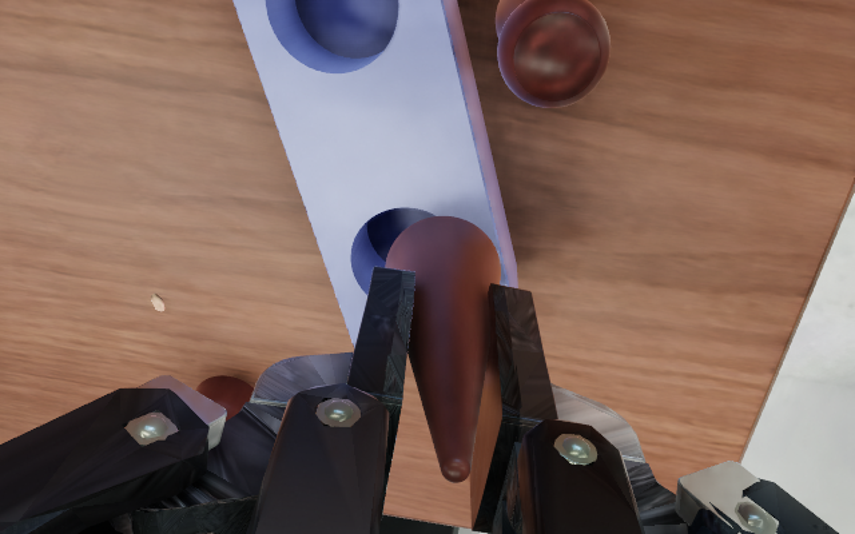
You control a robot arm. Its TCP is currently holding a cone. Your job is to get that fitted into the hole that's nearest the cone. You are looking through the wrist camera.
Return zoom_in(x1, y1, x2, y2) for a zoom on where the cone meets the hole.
zoom_in(210, 70, 670, 530)
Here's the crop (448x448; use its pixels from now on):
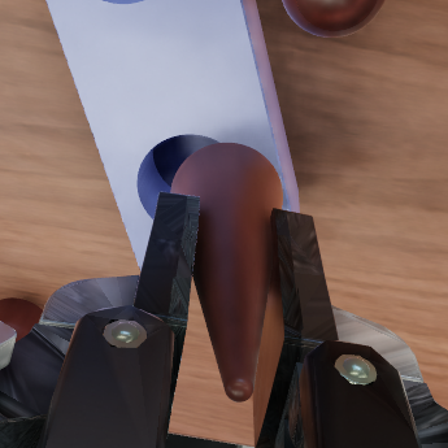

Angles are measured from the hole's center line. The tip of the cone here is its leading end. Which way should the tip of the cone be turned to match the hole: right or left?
Right

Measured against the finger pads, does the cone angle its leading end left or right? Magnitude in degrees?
0.0°

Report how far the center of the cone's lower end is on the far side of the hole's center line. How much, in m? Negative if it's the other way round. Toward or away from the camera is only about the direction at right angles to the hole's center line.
-0.0035

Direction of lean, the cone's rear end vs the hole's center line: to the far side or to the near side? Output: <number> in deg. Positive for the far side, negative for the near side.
-10.2

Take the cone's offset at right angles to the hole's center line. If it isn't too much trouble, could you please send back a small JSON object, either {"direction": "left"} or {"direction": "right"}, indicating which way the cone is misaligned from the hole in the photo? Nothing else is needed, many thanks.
{"direction": "right"}

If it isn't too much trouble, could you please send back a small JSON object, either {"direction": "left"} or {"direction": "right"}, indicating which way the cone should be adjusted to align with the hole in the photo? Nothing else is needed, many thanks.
{"direction": "left"}

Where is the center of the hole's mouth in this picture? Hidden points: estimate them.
(192, 187)

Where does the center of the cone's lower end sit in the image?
(226, 197)

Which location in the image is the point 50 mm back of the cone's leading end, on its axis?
(233, 294)

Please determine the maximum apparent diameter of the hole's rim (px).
113 px

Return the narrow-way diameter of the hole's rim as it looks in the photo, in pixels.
101 px

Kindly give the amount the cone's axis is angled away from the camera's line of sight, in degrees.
16.6°

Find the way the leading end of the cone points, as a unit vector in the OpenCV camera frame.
[0.00, -0.28, 0.96]

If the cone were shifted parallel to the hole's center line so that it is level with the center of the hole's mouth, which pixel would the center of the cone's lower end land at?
(229, 182)

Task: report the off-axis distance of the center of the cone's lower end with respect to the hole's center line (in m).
0.0088 m

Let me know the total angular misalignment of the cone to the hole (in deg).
10.7°
